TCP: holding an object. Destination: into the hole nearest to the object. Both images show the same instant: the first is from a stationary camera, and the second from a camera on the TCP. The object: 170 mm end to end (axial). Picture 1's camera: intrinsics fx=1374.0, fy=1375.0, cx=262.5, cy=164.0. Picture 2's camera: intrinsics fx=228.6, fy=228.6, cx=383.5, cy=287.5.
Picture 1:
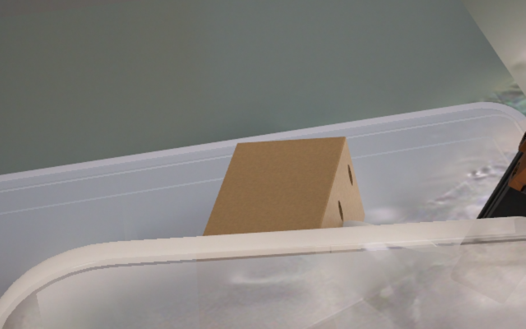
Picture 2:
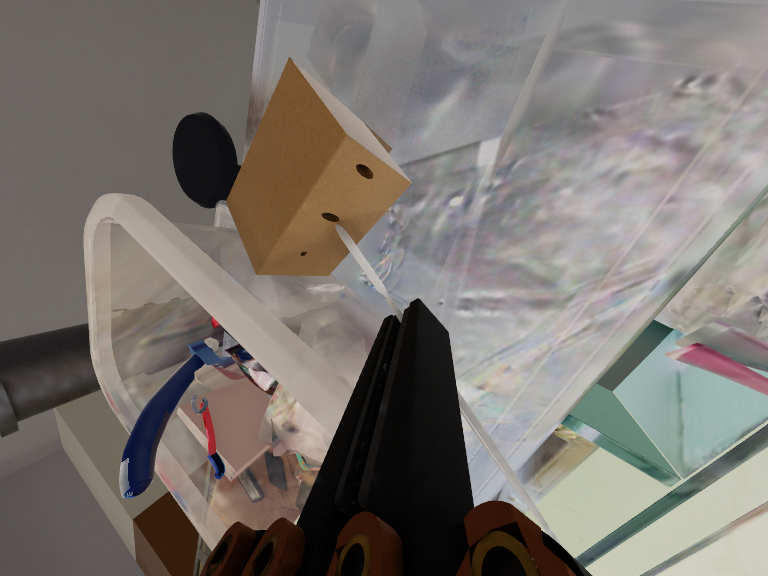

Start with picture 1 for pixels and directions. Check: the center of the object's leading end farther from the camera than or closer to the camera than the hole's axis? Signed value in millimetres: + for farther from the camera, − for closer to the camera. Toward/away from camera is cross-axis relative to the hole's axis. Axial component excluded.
1
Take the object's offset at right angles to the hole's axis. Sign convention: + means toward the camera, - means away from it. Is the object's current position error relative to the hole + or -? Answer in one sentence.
The error is -.
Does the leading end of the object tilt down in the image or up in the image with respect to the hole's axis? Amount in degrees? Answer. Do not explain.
Up, 16°
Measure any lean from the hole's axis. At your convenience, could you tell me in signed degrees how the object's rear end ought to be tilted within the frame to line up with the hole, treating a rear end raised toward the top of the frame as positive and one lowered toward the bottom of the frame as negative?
+16°
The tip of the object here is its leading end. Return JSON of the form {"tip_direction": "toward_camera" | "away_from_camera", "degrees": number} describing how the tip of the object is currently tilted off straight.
{"tip_direction": "toward_camera", "degrees": 6}
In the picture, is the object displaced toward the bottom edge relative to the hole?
Yes
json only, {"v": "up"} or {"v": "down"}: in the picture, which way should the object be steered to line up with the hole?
{"v": "up"}
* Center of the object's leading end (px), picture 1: [343, 224]
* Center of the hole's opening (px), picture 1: [340, 211]
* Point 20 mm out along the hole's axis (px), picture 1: [393, 208]
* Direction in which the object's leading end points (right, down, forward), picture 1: [-0.95, -0.24, 0.21]
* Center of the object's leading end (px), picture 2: [337, 224]
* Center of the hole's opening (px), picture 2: [330, 217]
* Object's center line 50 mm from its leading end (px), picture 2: [407, 326]
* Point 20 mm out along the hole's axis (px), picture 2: [354, 257]
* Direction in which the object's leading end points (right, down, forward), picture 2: [-0.57, -0.82, 0.01]
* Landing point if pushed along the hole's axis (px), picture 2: [336, 224]
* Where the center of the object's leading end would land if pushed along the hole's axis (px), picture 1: [342, 224]
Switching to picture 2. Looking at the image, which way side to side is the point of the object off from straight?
Left
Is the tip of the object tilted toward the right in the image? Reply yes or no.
no
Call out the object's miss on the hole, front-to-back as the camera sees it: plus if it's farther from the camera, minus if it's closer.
+5 mm
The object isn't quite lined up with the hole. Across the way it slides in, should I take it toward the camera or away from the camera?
toward
